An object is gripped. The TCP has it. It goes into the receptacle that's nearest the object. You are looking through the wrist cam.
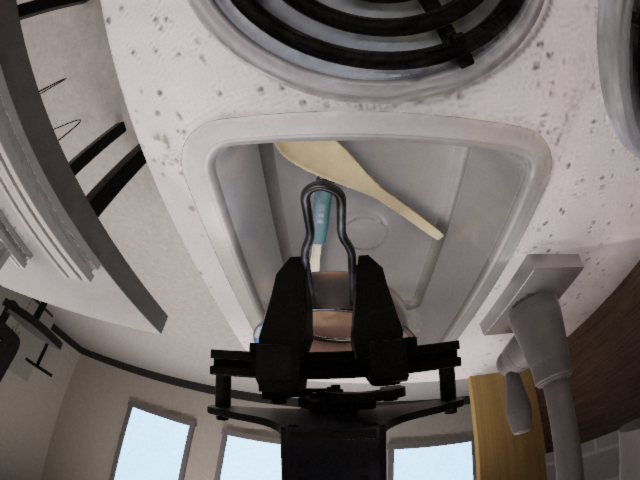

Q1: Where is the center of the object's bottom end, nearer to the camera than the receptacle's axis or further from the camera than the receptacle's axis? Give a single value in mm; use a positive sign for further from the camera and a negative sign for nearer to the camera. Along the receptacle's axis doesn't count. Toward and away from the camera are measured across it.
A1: -9.7
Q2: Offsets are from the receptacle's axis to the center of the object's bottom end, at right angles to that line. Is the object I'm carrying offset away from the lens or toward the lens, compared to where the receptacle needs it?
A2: It's offset toward the lens.
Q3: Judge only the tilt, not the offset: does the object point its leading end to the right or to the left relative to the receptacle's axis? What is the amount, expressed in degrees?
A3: 0°
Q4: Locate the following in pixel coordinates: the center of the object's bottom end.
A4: (336, 310)
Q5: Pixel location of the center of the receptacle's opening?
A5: (364, 303)
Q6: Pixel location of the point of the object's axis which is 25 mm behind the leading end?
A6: (334, 344)
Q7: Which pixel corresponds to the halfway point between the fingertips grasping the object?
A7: (329, 261)
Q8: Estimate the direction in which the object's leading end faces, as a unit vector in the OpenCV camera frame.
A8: [0.09, -0.70, 0.71]
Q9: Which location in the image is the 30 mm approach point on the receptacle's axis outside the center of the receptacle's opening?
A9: (365, 342)
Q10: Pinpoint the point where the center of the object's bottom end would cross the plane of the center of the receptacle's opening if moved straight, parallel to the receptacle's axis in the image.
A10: (337, 296)
